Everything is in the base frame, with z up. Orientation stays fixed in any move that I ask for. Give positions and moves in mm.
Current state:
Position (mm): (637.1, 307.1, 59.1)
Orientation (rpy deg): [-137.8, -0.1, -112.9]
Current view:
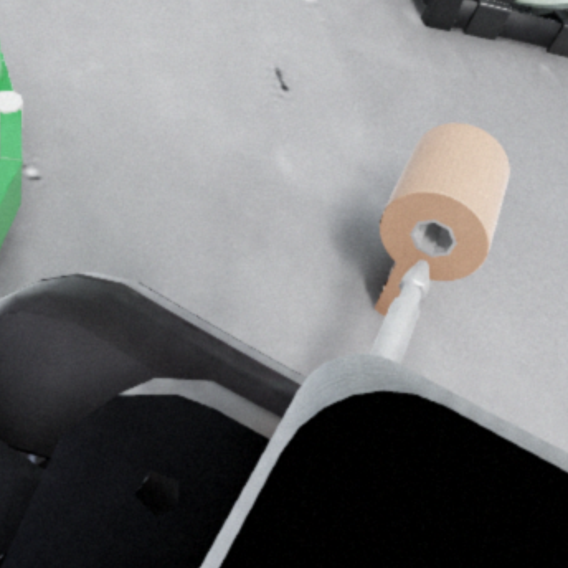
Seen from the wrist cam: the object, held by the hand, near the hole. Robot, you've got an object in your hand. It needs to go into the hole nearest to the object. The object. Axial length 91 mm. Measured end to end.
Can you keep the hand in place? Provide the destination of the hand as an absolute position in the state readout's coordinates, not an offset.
(637.1, 307.1, 59.1)

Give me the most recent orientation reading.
[-137.8, -0.1, -112.9]
